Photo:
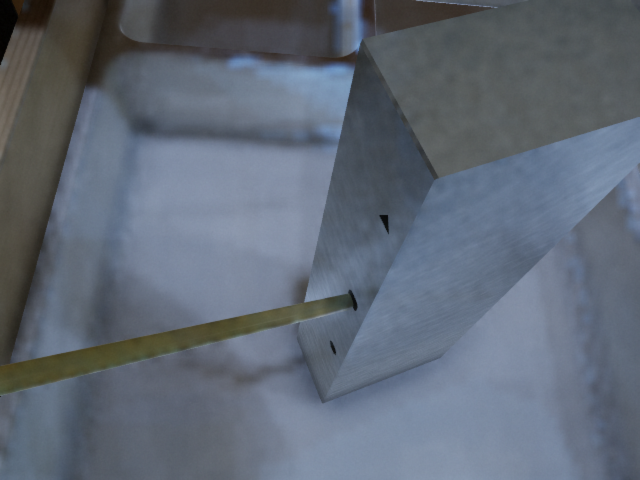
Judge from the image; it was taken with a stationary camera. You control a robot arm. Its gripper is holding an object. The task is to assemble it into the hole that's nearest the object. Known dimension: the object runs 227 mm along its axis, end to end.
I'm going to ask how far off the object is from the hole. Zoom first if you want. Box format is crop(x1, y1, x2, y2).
crop(230, 240, 370, 380)
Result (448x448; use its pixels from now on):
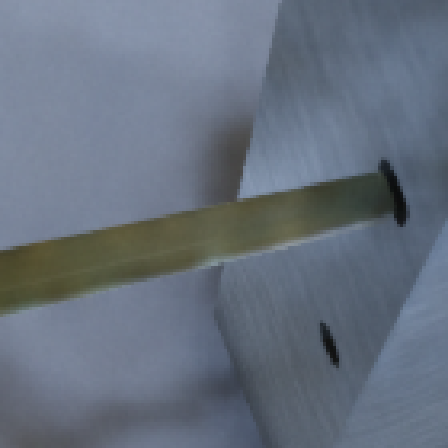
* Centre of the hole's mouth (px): (392,192)
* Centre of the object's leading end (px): (381,197)
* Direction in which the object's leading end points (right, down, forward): [0.90, -0.16, 0.41]
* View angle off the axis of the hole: 74.5°
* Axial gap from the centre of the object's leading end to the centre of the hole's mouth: 2 mm
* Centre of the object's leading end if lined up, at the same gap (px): (372,199)
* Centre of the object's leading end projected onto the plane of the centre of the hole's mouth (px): (401,189)
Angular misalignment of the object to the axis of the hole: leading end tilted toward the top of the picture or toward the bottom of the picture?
Down
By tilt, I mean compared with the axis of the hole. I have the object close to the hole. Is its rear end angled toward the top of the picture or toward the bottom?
Top
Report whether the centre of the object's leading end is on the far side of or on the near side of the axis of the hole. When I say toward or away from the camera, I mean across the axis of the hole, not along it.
Near side
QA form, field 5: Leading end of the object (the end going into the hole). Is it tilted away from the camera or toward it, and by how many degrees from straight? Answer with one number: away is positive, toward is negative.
10.7°
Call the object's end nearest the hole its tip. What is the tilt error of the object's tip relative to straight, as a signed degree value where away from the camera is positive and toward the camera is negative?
+10.7°
